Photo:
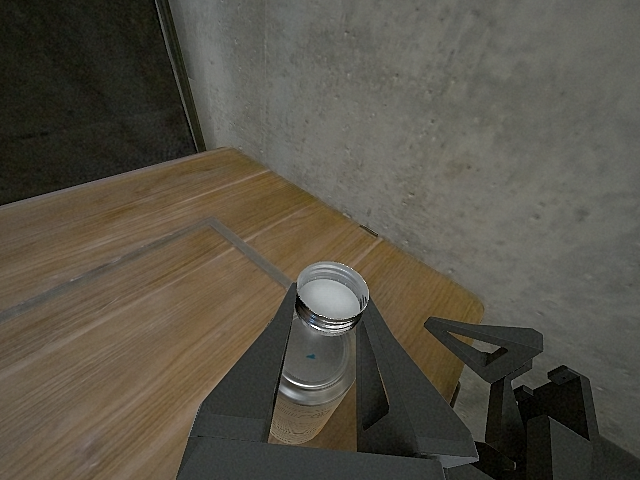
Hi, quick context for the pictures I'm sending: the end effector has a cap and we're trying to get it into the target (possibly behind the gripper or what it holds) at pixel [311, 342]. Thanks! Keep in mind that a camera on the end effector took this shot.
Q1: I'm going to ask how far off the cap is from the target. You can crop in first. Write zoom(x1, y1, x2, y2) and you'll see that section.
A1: zoom(240, 220, 430, 410)
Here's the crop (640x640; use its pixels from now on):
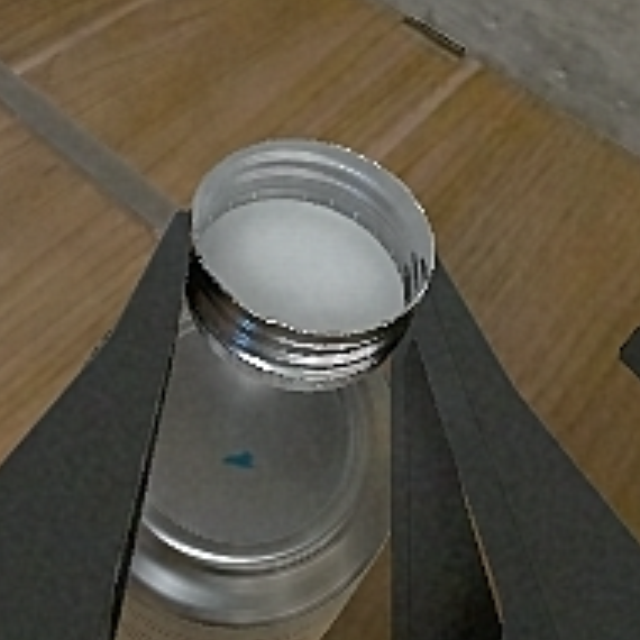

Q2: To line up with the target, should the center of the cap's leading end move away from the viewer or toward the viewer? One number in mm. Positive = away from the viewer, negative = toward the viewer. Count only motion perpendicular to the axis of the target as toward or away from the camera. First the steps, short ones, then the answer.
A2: Leading end at x=294, y=291, target at x=241, y=412
Gap along the axis ≈ 31.4 mm
Pushed straight in, it lands at x=268, y=379
Its miss has a component of 39.2 px away from the viewer
Scale that way ≈ 5.04 px/mm
Offset = 39.2 / 5.04 = 7.8 mm
Answer: -7.8

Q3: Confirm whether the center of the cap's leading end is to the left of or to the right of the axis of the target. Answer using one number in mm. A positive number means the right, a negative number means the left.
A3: +3.1

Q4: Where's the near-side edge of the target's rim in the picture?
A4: x=205, y=537

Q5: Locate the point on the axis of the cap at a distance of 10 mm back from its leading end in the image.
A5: x=305, y=254

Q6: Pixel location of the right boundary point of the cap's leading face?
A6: x=402, y=324

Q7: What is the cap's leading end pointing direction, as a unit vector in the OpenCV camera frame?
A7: [-0.16, 0.77, 0.62]

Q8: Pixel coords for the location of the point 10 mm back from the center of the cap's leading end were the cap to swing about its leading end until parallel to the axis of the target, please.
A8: x=304, y=258
